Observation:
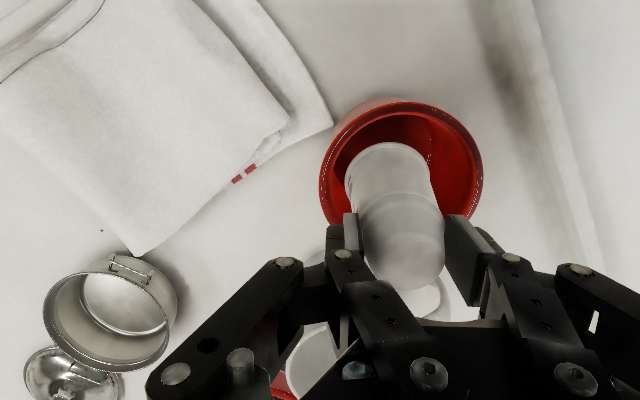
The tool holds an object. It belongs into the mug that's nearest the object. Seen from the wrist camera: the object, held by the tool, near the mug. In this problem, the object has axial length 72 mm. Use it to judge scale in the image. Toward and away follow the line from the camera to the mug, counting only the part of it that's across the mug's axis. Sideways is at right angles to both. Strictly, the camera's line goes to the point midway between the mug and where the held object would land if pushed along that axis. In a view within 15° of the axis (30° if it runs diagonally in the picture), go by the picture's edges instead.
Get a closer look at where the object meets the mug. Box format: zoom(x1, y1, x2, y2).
zoom(260, 20, 570, 330)
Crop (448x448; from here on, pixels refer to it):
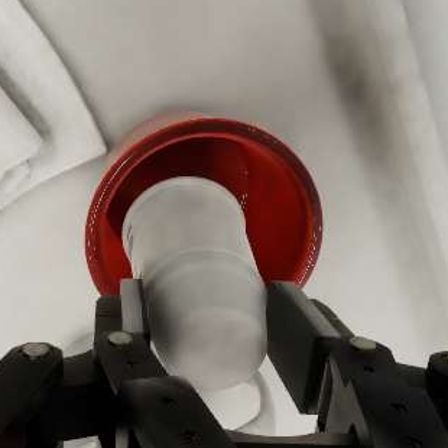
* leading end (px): (182, 232)
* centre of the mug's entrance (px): (201, 240)
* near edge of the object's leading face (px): (156, 182)
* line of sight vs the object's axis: 29°
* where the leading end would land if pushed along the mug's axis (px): (181, 228)
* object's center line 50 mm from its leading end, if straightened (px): (208, 287)
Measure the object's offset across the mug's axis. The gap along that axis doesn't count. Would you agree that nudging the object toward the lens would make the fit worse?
Yes
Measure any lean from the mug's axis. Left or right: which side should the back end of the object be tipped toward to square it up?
Right
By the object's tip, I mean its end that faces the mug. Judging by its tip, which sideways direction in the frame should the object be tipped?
Left
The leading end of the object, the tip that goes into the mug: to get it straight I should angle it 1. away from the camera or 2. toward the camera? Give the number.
1
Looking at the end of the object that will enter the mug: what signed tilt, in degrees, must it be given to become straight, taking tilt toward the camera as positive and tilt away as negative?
-7°
